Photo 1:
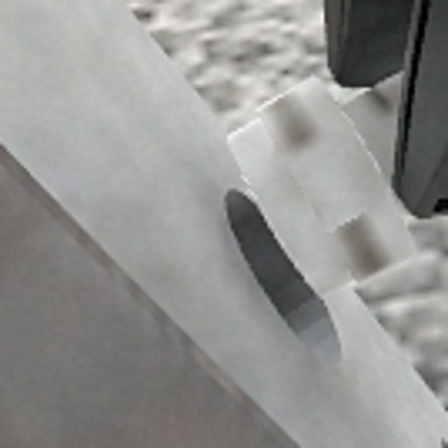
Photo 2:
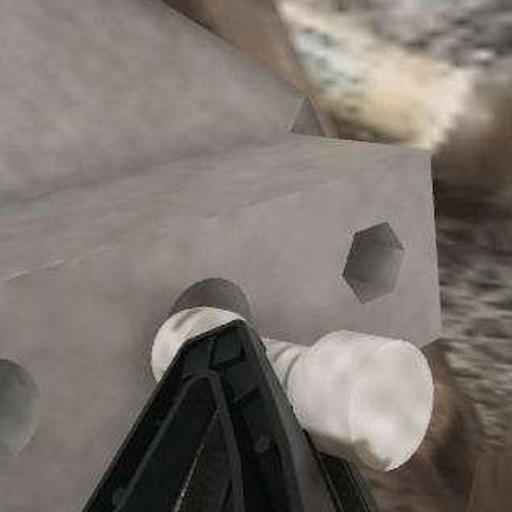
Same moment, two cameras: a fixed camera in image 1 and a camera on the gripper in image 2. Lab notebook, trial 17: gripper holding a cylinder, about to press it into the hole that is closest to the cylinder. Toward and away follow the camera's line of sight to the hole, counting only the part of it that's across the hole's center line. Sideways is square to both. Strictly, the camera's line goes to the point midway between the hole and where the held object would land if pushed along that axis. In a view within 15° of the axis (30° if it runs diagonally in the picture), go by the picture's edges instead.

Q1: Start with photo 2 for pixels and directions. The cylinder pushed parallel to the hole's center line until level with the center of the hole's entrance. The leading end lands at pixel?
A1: (180, 348)
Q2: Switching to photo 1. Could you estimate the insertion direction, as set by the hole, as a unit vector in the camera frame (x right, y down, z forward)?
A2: [-0.83, 0.50, 0.25]
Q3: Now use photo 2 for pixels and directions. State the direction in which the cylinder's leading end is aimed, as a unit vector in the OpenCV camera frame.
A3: [-0.68, -0.03, 0.73]
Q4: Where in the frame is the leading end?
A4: (187, 352)
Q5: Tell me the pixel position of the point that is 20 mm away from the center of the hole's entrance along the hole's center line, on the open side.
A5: (268, 355)
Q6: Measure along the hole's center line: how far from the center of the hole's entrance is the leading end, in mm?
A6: 2.8 mm
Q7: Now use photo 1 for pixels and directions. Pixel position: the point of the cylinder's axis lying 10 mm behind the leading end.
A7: (365, 164)
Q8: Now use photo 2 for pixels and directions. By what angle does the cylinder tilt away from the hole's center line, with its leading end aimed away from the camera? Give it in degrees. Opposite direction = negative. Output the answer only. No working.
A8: -1
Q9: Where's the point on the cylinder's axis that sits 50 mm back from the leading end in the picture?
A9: (383, 402)
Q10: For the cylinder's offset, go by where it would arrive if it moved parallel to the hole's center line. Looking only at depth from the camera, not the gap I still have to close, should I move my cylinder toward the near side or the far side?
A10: Toward the far side.
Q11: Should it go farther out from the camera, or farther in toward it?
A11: Farther out from the camera, 3.9 mm.
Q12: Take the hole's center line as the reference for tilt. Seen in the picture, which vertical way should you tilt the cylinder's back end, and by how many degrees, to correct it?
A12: Down, 8°
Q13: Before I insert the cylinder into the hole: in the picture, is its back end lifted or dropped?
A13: Lifted
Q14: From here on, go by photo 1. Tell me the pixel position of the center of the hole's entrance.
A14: (285, 276)
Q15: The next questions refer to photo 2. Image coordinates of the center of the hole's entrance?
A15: (209, 327)
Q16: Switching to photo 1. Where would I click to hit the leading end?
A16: (270, 220)
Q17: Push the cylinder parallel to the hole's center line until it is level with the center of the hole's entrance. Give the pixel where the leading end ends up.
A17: (245, 236)
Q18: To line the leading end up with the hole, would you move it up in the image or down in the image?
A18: Down
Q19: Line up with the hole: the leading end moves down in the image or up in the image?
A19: Down
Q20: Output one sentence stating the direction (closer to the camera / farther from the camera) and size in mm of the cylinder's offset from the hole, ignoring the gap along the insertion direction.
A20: The cylinder is 5.2 mm closer to the camera.
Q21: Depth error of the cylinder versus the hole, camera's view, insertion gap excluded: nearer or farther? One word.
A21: nearer
